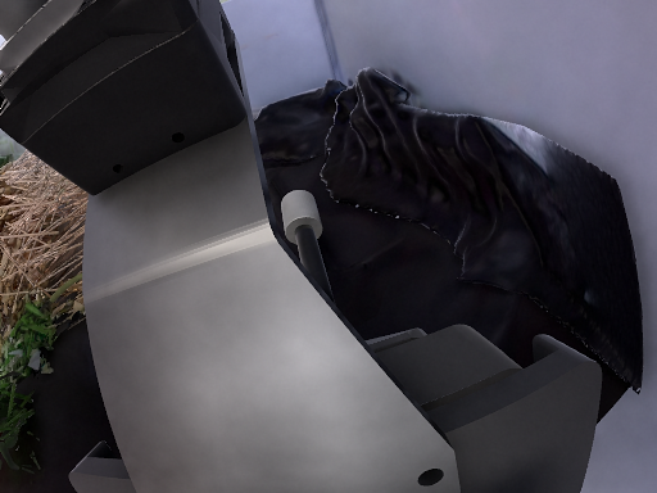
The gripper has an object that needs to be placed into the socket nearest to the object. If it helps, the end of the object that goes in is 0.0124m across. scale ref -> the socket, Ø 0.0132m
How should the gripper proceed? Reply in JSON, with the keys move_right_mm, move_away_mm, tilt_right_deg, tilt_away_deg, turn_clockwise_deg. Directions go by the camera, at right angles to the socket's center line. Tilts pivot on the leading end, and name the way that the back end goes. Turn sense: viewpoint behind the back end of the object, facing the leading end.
{"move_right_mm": -0.3, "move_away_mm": 9.2, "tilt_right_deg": -1, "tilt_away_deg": 1, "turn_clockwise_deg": 0}

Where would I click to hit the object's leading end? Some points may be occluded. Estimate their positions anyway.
(305, 235)

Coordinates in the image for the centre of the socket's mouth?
(304, 231)

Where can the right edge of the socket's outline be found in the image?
(313, 229)

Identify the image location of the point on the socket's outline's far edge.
(305, 238)

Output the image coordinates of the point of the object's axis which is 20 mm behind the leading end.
(311, 258)

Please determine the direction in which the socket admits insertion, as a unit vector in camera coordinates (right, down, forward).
[-0.20, -0.71, 0.68]

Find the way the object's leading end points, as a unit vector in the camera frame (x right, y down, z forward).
[-0.22, -0.70, 0.68]

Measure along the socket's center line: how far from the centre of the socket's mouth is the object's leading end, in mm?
13.3 mm

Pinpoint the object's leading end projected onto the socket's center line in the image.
(307, 245)

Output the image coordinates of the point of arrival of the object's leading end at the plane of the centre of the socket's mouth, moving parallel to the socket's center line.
(302, 221)

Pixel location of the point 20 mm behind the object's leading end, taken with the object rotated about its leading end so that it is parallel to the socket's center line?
(310, 258)
